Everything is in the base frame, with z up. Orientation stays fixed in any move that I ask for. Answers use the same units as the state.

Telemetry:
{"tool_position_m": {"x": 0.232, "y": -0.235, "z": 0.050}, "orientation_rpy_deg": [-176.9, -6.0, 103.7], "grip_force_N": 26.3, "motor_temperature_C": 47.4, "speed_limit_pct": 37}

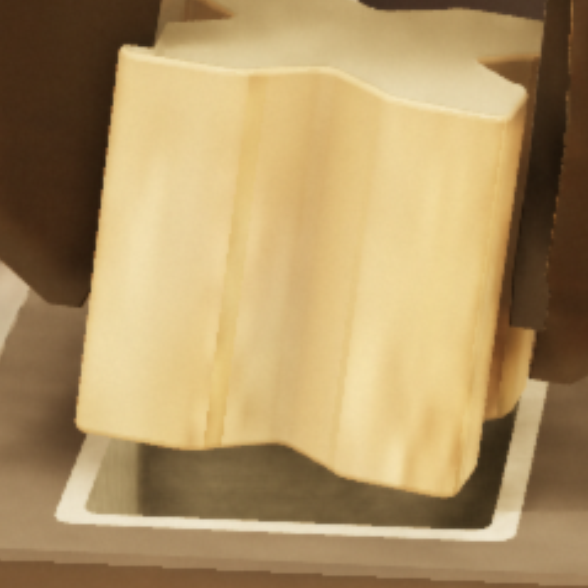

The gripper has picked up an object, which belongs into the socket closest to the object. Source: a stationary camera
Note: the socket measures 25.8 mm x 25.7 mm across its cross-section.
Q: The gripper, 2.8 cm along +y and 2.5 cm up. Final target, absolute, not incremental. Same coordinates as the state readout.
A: {"x": 0.232, "y": -0.207, "z": 0.075}

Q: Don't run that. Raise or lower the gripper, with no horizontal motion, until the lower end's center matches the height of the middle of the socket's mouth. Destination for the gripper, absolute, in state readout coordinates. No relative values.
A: {"x": 0.232, "y": -0.235, "z": 0.047}
